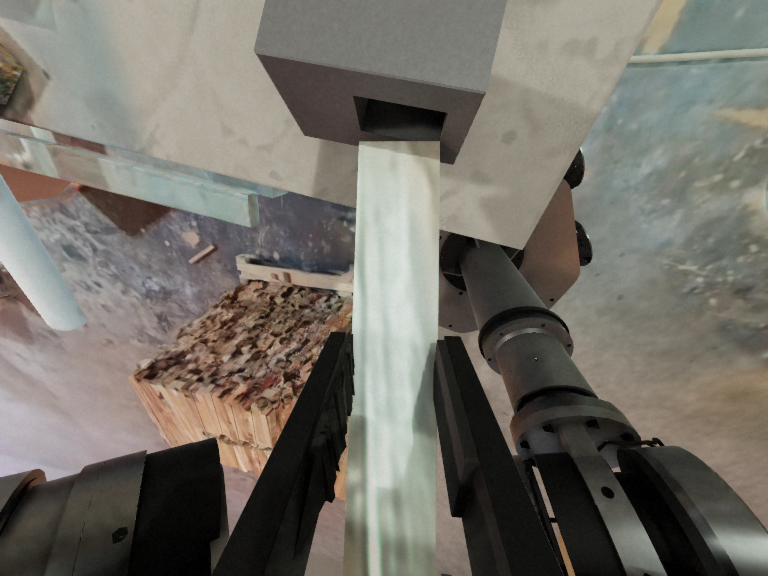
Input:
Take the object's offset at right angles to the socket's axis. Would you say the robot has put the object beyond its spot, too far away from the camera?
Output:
Yes
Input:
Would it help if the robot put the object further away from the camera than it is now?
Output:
No
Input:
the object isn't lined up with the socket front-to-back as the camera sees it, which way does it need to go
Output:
forward, toward the camera
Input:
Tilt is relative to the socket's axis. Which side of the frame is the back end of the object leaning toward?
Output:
Right
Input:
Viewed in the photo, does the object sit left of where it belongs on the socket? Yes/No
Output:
No
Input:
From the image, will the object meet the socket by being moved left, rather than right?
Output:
Yes
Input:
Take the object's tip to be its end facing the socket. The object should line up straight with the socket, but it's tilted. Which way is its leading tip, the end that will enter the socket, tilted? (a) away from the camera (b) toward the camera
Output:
a
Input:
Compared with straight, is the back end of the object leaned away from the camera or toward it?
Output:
Toward the camera
